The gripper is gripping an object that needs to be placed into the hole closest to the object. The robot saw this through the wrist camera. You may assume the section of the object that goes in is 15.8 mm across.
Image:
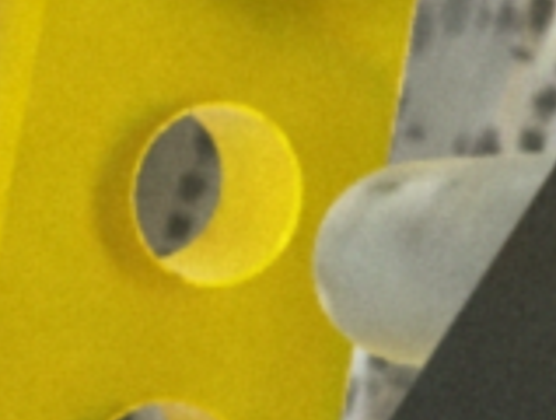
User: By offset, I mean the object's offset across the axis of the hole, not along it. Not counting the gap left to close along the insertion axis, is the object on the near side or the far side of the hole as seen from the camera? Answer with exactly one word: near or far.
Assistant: far
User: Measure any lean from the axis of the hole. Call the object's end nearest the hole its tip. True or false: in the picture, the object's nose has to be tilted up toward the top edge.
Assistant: True
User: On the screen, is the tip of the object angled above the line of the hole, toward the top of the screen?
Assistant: No
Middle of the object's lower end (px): (375, 262)
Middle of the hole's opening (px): (218, 194)
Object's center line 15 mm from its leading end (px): (478, 263)
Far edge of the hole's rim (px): (295, 211)
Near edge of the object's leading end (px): (305, 247)
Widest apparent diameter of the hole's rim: 176 px
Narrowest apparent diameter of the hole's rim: 159 px
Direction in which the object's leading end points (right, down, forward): [-0.56, 0.10, 0.82]
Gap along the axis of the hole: 30 mm
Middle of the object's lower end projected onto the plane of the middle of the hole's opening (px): (228, 228)
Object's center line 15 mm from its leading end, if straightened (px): (466, 283)
